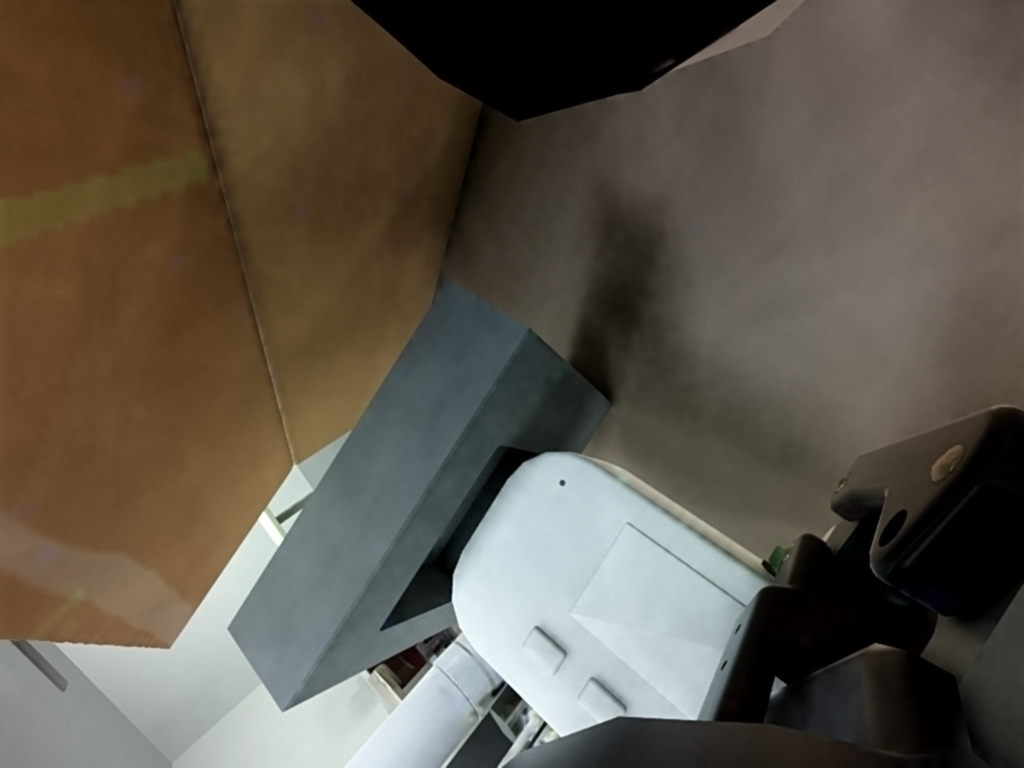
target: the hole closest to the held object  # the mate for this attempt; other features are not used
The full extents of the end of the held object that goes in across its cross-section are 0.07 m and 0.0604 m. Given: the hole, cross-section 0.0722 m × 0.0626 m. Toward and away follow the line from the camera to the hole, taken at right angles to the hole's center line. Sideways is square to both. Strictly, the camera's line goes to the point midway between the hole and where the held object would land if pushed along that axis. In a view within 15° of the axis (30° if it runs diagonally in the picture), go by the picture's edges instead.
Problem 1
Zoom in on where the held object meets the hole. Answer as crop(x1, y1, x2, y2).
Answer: crop(250, 188, 830, 768)
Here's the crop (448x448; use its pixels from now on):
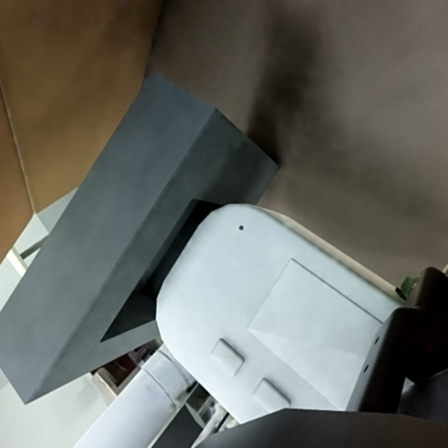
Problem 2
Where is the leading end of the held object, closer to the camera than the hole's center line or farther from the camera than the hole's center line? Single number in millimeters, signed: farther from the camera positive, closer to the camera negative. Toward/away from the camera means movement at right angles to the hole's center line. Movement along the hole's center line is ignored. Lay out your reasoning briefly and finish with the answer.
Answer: Leading end at (206, 250), hole at (178, 265)
Gap along the axis ≈ 5.2 mm
Pushed straight in, it lands at (198, 243)
Its miss has a component of 1.9 px farther from the camera
Scale that way ≈ 0.63 px/mm
Offset = 1.9 / 0.63 = 3.0 mm
Answer: 3.0
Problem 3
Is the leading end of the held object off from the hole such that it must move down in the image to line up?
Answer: yes
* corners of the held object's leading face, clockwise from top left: (206, 210), (245, 216), (205, 279), (153, 295)
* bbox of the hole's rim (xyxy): [98, 197, 237, 343]
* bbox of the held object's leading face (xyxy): [153, 210, 245, 295]
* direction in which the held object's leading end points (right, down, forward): [-0.76, -0.49, 0.43]
